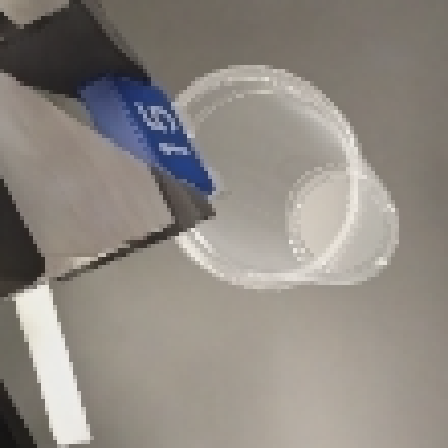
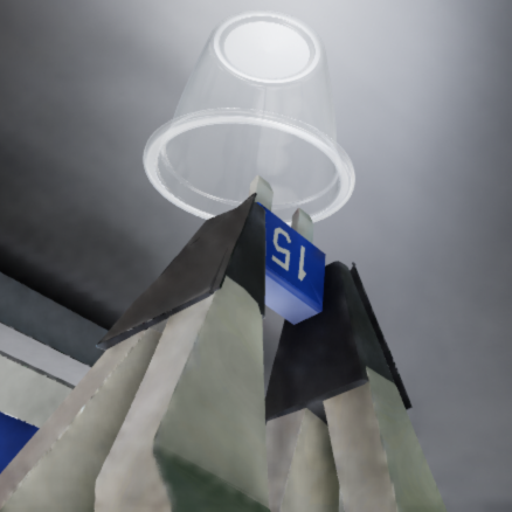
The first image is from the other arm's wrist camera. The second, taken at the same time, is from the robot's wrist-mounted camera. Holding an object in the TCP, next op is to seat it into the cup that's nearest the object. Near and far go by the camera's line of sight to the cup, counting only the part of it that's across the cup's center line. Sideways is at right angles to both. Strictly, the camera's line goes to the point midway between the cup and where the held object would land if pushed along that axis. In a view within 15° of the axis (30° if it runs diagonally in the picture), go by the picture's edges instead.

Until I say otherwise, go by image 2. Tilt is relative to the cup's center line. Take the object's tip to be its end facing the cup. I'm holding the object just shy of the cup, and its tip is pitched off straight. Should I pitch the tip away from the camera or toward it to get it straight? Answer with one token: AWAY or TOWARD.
TOWARD
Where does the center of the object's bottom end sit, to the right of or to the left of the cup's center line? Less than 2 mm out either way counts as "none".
right
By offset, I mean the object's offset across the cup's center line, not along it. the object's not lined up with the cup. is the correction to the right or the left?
to the left
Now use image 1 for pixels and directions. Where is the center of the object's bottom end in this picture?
(211, 155)
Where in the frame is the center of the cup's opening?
(256, 177)
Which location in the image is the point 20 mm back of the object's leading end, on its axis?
(136, 139)
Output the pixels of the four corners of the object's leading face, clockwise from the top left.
(186, 115), (192, 112), (235, 194), (229, 197)
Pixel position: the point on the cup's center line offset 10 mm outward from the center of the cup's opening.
(226, 161)
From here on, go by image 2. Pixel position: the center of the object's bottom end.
(284, 195)
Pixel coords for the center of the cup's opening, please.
(248, 178)
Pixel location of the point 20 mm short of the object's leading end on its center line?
(274, 277)
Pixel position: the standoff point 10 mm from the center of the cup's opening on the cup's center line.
(241, 221)
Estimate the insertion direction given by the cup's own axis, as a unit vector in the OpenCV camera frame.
[0.09, -0.76, 0.64]
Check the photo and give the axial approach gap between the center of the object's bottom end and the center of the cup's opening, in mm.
3 mm
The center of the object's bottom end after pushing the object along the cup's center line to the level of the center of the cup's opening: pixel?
(285, 182)
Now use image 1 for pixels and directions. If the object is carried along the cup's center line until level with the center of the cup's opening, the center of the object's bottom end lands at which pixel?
(221, 160)
